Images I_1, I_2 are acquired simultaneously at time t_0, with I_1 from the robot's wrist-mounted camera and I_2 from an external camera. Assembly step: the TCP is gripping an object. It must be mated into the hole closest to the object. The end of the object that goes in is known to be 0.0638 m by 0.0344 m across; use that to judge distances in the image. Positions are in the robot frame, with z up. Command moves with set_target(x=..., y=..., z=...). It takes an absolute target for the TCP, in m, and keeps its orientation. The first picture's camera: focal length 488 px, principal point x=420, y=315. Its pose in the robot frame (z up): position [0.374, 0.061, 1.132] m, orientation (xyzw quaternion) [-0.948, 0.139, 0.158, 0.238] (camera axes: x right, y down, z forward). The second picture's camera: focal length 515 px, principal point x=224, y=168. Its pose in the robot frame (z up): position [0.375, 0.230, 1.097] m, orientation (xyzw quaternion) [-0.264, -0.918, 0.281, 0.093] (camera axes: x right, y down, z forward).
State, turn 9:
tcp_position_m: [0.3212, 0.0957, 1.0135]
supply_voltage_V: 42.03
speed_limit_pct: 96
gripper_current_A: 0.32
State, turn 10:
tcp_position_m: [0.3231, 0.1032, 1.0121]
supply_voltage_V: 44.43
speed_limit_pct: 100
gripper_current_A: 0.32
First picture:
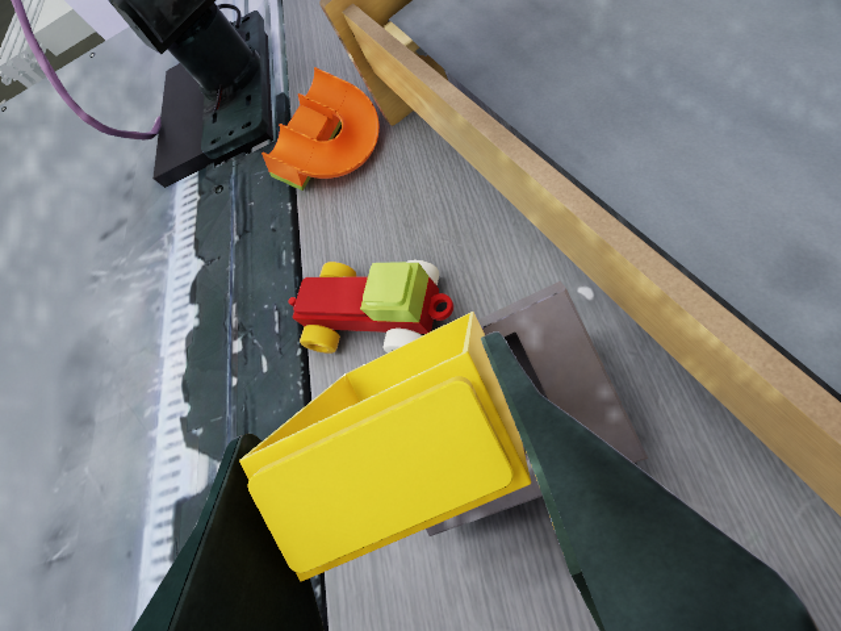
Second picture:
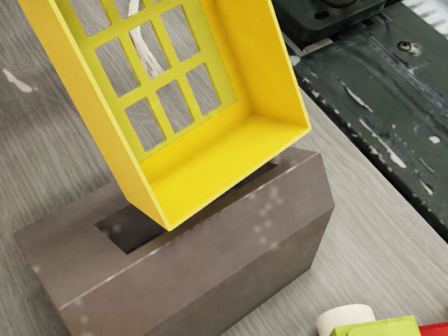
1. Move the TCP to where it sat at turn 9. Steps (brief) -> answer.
Now at [0.3231, 0.1032, 1.0121]
Move by [-0.0019, -0.0075, 0.0014]
x: 0.3231 - 0.0019 = 0.3212
y: 0.1032 - 0.0075 = 0.0957
z: 1.0121 + 0.0014 = 1.0135
Answer: set_target(x=0.3212, y=0.0957, z=1.0135)
